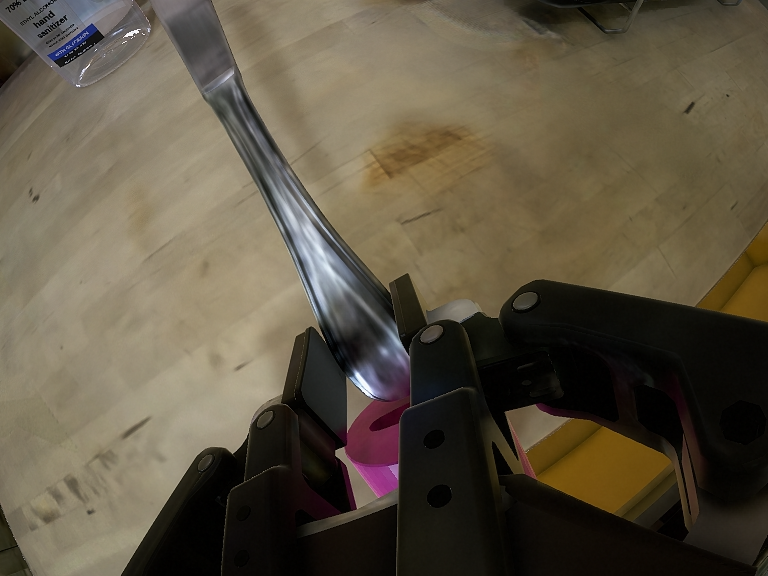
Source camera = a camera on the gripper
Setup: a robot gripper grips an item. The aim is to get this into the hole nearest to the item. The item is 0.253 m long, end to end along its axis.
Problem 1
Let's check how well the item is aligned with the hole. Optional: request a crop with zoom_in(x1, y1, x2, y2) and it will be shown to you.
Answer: zoom_in(120, 100, 550, 530)
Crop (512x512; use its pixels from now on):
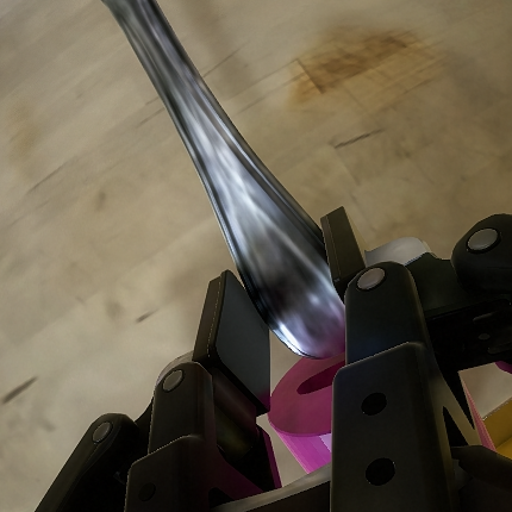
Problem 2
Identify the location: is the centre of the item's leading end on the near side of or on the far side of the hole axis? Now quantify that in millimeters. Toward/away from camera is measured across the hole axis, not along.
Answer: 6.1 mm to the far side
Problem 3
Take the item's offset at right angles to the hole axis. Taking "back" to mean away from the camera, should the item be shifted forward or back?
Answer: forward
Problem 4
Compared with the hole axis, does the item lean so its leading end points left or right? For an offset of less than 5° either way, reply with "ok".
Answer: ok
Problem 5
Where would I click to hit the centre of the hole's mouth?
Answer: [348, 367]
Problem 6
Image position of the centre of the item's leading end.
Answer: [341, 352]
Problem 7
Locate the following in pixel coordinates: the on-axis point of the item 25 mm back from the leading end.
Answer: [296, 280]
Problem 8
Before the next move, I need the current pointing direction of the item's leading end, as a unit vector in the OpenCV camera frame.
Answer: [0.50, 0.85, 0.15]
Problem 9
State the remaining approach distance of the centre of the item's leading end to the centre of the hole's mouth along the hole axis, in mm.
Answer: 2.2 mm
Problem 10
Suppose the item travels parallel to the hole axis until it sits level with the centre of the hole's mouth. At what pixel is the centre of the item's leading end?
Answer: [345, 358]
